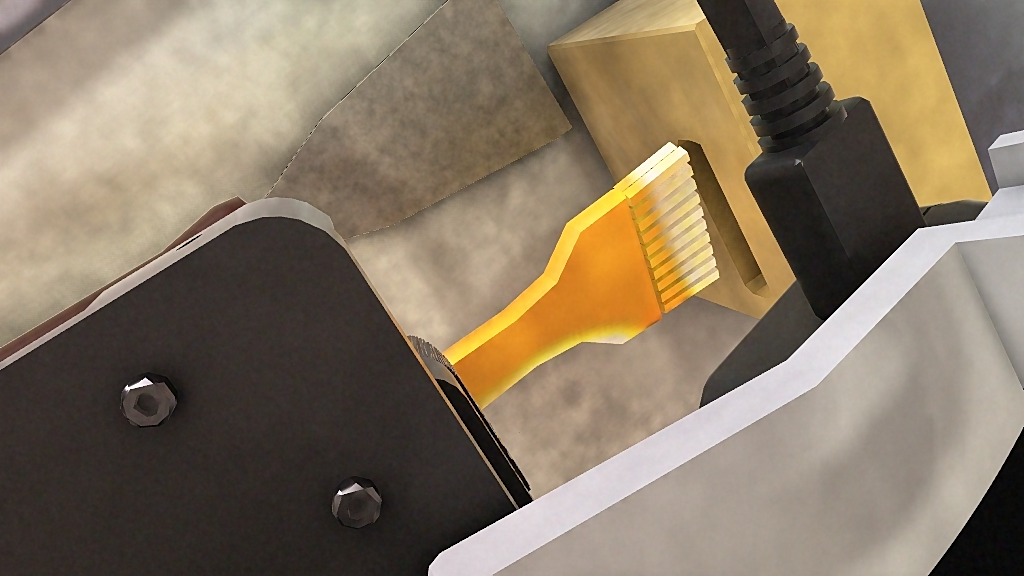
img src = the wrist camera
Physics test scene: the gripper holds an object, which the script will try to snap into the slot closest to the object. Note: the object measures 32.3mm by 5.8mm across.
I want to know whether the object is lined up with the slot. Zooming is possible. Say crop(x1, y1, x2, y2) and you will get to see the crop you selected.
crop(380, 10, 930, 560)
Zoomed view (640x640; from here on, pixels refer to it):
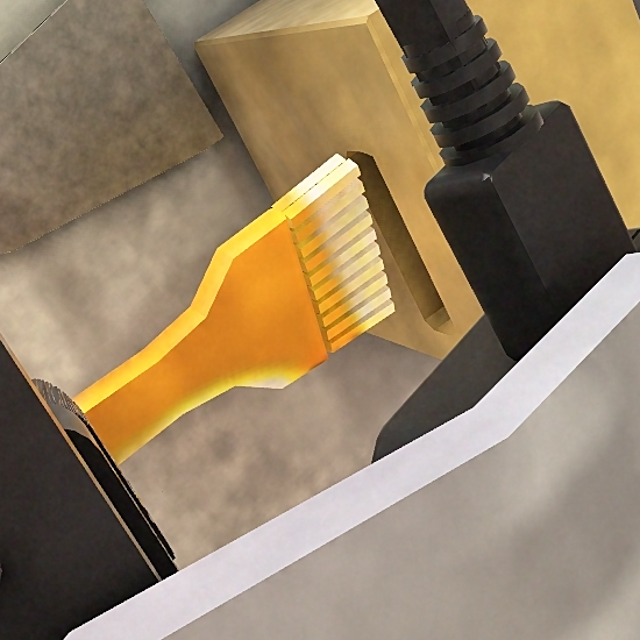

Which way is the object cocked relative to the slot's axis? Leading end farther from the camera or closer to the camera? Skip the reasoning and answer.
farther

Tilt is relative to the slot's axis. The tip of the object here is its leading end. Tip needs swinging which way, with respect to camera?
Toward the camera.

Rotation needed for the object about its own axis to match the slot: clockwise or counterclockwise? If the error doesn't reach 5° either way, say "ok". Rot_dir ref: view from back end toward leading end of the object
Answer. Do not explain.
counterclockwise

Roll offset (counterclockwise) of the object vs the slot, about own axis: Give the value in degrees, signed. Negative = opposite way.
-20

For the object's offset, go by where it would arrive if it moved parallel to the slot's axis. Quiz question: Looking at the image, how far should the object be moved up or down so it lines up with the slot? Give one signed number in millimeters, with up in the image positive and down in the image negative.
-5 mm

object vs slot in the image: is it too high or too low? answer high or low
high

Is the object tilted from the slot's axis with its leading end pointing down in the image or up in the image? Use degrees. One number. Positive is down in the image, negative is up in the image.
-1

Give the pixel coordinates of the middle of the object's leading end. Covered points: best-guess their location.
(366, 235)

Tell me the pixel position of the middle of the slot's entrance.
(401, 245)

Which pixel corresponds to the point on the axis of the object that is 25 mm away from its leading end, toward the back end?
(250, 320)

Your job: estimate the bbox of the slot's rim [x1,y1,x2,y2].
[346, 151, 457, 335]

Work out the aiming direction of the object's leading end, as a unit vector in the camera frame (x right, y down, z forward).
[0.79, -0.56, 0.25]

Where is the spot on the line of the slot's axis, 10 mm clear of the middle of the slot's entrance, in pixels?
(354, 278)

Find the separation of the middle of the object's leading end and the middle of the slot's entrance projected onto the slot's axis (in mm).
4

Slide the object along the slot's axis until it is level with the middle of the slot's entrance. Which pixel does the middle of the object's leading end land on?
(383, 222)
